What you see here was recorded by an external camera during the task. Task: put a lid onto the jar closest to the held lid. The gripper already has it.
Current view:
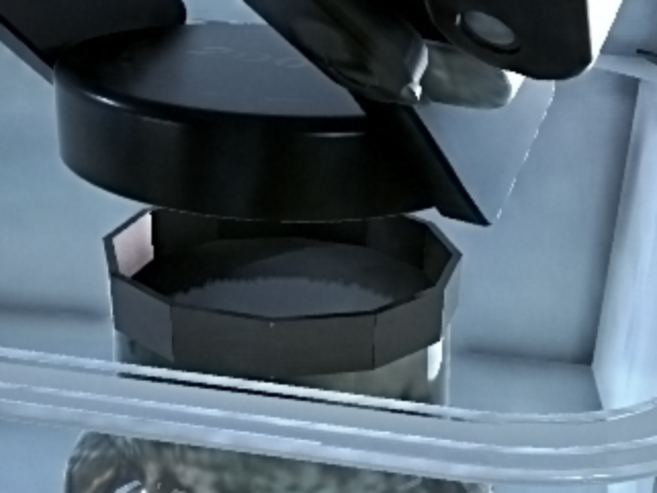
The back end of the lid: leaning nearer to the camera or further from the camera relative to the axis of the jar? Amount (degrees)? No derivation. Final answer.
1° further
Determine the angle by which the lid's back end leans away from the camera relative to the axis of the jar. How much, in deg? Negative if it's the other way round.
1
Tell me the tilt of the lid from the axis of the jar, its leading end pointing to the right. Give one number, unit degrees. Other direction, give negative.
0
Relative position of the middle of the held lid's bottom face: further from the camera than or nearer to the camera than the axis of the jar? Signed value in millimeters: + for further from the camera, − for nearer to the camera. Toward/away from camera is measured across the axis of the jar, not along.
-2
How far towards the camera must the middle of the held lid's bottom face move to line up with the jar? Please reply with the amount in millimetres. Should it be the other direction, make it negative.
-2
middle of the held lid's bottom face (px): [280, 151]
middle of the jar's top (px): [284, 245]
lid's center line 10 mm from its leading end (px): [281, 77]
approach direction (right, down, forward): [-0.07, 0.85, 0.52]
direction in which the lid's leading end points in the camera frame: [-0.07, 0.86, 0.51]
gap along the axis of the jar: 14 mm
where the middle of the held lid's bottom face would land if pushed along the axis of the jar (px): [279, 249]
